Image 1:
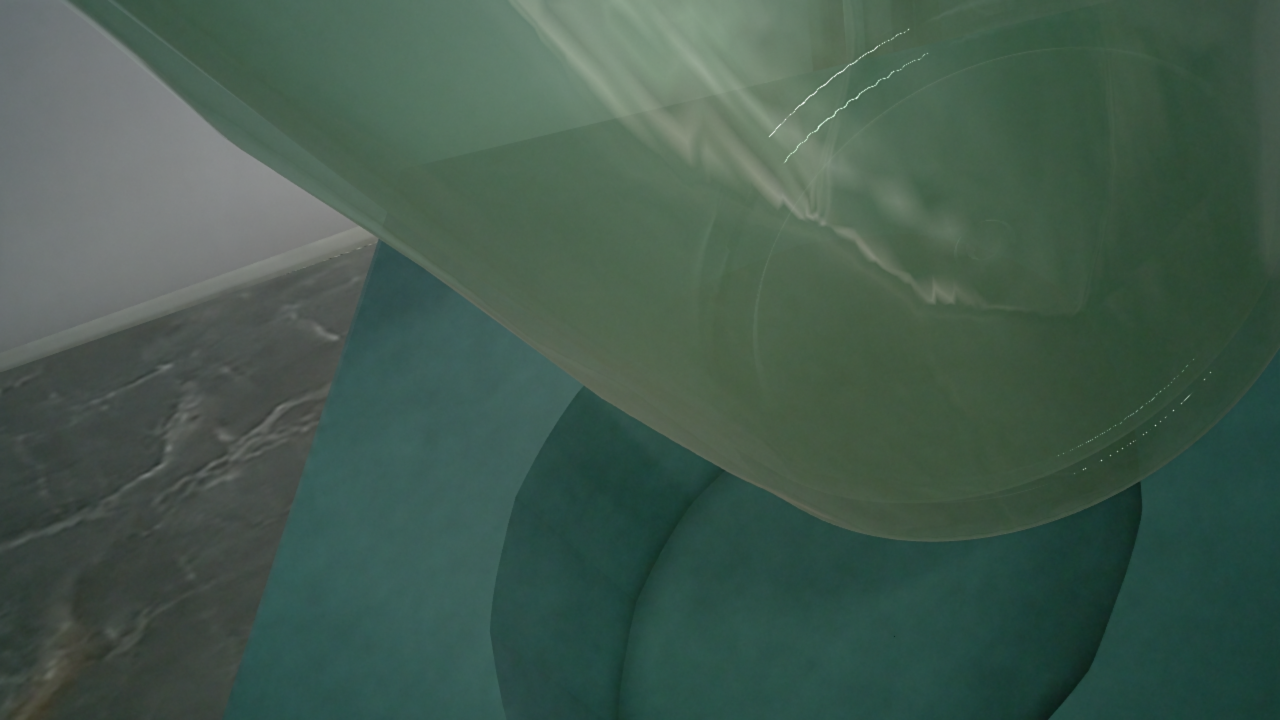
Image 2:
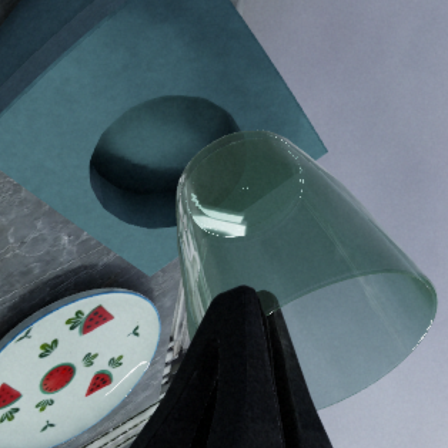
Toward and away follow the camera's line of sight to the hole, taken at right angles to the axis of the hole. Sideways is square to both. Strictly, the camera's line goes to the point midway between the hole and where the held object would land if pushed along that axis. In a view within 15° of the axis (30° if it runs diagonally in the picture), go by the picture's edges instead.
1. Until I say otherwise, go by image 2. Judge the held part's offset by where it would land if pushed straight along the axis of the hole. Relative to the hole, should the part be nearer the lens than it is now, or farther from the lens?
Nearer

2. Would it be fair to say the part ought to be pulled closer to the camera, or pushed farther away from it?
pulled

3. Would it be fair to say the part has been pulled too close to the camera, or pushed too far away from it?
pushed

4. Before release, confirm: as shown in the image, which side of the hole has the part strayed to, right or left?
Right

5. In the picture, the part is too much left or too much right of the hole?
Too much right

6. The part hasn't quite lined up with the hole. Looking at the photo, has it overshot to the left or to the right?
It has overshot to the right.
